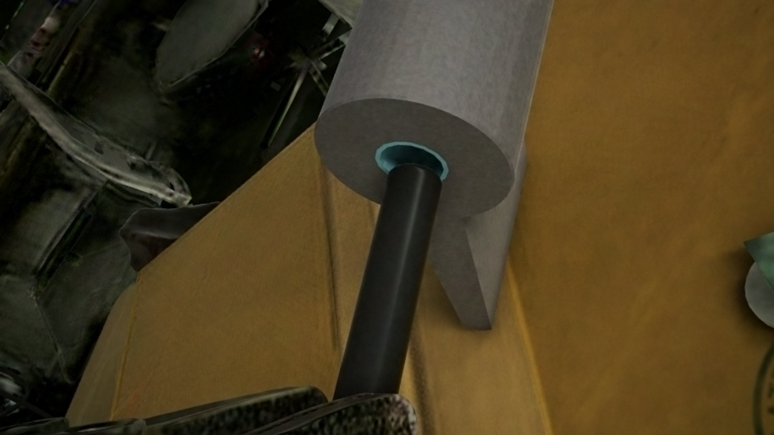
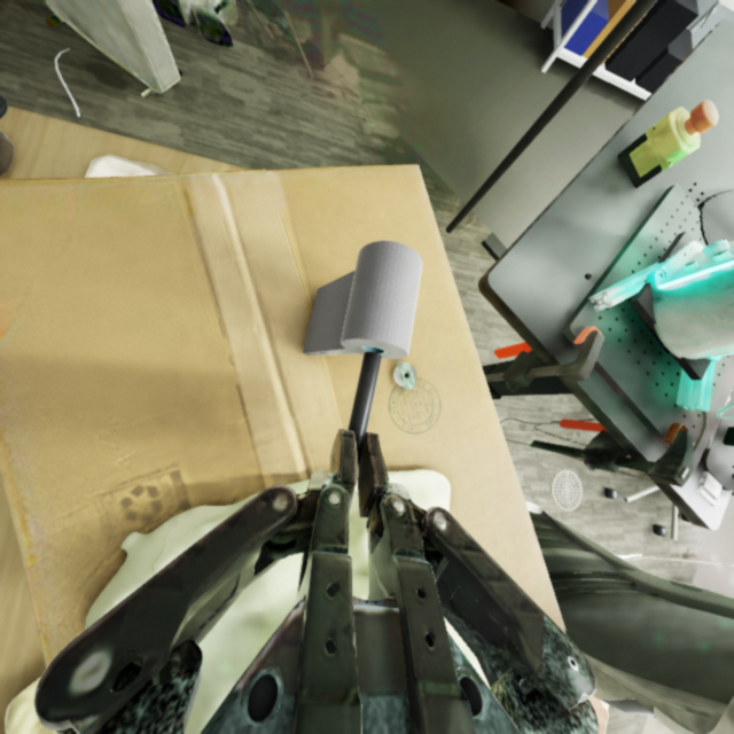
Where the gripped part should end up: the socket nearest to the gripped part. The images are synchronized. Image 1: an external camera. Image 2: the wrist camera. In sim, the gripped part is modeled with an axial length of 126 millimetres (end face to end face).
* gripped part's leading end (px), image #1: (416, 173)
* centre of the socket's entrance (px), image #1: (411, 164)
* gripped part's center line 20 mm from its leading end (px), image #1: (395, 267)
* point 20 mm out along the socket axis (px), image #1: (384, 253)
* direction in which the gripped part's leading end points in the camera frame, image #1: [0.21, -0.88, 0.43]
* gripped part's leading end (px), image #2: (373, 352)
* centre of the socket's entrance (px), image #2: (374, 350)
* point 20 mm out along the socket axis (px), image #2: (367, 383)
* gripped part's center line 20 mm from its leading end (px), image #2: (366, 386)
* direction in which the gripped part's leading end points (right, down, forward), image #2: [0.20, -0.97, 0.10]
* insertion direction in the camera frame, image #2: [0.18, -0.97, 0.17]
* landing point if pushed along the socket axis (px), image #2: (373, 350)
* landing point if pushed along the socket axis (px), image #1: (418, 168)
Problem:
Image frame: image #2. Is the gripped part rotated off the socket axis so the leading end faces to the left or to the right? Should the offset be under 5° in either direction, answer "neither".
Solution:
neither
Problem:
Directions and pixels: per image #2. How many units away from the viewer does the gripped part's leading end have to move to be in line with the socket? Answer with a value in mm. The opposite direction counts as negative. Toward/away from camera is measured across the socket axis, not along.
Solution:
-1.6
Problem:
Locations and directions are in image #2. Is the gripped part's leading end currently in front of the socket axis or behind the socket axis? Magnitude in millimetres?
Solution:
1.6 mm behind
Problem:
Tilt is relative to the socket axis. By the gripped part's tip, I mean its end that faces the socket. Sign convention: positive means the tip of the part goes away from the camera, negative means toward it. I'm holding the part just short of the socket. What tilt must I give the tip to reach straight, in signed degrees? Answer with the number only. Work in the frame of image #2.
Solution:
4
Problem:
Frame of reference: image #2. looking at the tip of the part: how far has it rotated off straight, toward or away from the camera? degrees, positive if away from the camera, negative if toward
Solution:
-4°
